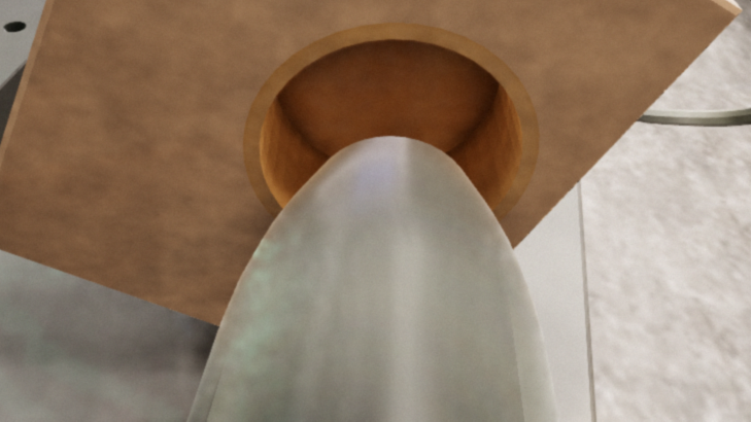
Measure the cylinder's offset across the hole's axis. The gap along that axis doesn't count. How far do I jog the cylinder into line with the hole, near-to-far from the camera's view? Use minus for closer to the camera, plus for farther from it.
-3.8 mm

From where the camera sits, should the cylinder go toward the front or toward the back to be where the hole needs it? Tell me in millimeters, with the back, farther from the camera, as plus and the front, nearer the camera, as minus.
-3.8 mm

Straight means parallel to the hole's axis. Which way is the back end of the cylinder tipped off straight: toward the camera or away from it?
The back end is tipped toward the camera.

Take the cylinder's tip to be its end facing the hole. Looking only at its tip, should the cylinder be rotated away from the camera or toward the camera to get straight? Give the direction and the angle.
Toward the camera, 7°

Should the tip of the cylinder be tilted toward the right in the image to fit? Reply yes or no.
no
